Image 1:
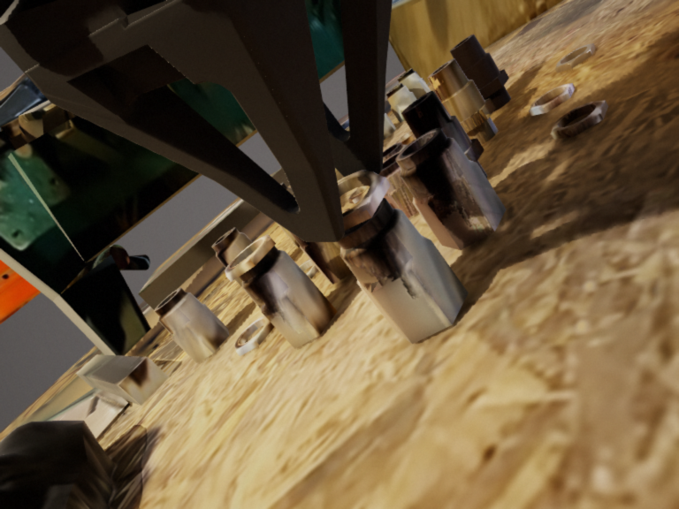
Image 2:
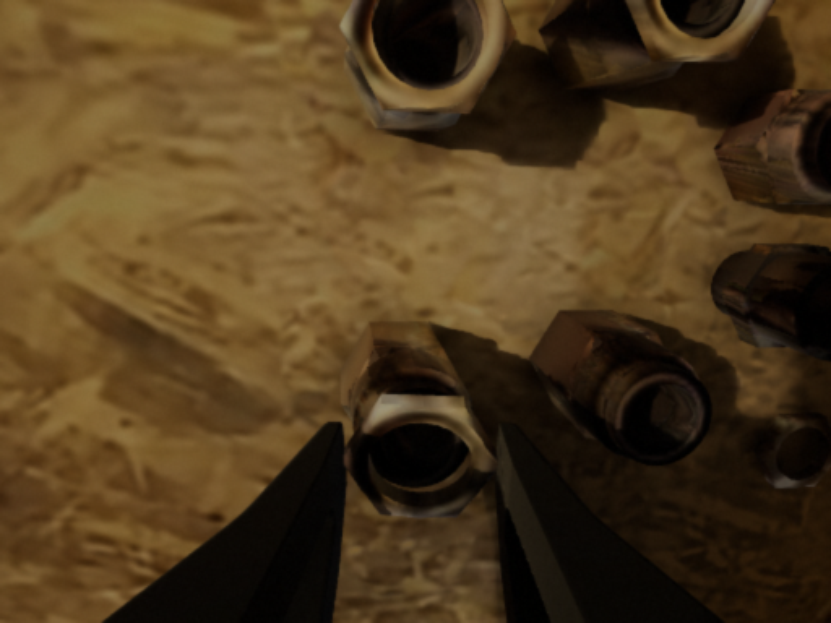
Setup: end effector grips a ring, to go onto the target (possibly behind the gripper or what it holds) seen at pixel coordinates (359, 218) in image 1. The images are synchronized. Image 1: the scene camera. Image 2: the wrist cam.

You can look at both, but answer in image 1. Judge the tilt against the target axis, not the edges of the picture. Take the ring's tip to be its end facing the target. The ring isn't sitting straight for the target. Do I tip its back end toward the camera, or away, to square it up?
Away

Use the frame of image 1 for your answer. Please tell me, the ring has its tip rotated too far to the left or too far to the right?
Too far to the left.

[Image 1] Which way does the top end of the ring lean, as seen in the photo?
Right
